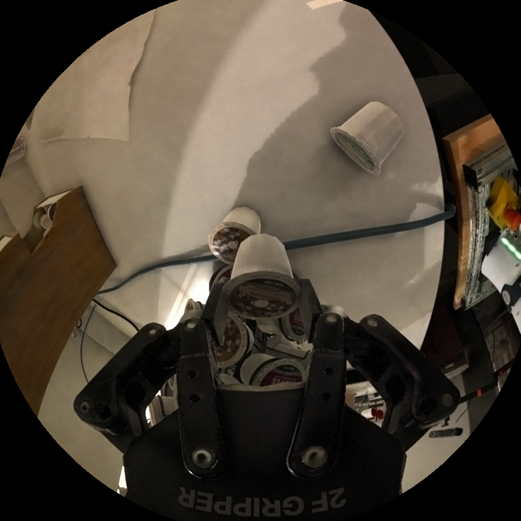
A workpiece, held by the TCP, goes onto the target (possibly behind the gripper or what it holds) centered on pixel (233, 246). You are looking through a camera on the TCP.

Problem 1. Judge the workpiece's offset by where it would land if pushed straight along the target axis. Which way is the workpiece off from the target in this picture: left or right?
right
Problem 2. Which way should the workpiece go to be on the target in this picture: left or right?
left
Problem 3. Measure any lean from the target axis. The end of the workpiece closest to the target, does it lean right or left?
It leans left.
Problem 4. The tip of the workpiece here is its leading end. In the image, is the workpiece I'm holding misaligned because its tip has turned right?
No
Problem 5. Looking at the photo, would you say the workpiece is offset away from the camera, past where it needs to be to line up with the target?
No
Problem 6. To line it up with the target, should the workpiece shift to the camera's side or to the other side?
the other side
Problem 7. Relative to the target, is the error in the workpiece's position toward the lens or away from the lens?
Toward the lens
